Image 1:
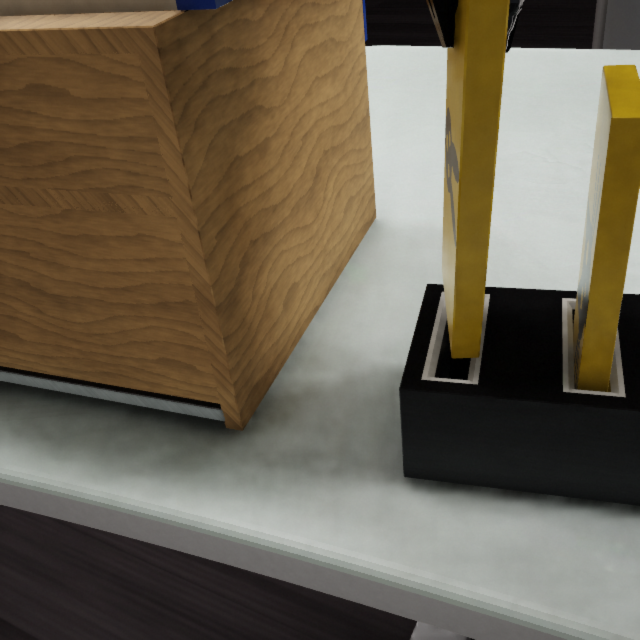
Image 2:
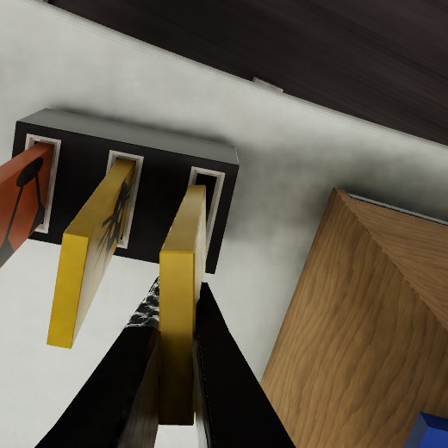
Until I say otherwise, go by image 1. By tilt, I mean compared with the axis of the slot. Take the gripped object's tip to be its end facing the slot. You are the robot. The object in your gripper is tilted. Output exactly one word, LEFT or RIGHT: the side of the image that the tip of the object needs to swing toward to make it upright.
RIGHT
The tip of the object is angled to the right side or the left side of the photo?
It is angled to the left side.
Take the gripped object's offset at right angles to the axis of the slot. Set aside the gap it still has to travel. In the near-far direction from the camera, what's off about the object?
It's too far from the camera.
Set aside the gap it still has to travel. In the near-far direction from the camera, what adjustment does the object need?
Move it nearer the camera.
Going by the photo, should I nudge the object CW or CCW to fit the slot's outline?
Nudge it 11° CW.
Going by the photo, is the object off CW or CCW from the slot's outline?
It's off 11° CCW.
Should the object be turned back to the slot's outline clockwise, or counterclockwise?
clockwise
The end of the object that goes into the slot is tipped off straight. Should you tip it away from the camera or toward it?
toward
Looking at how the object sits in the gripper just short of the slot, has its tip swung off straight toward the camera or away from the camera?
Its tip has swung 11° away from the camera.
